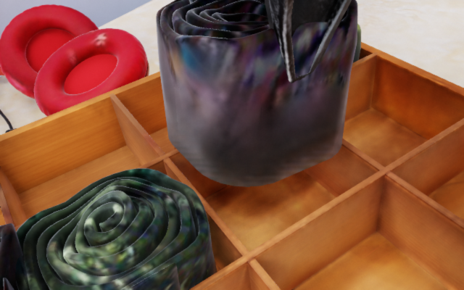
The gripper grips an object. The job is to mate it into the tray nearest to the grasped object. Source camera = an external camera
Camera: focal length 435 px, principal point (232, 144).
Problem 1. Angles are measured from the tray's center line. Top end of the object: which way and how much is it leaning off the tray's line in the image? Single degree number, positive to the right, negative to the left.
4.2°

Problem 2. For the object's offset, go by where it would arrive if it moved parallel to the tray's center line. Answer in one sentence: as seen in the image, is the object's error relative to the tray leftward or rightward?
Its error is leftward.

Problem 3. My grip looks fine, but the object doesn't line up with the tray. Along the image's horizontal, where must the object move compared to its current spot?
To the right of it.

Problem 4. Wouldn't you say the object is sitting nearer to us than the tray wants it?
No

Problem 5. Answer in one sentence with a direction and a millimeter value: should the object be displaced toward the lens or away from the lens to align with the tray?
It should be displaced 12.4 mm toward the lens.

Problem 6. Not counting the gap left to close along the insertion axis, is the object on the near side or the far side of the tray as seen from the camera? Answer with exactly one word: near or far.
far

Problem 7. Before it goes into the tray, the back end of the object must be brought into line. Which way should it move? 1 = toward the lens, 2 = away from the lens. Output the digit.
1

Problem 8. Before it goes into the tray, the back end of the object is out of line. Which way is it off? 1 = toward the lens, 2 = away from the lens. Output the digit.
2

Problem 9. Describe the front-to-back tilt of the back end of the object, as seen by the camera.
Leaning away from the camera
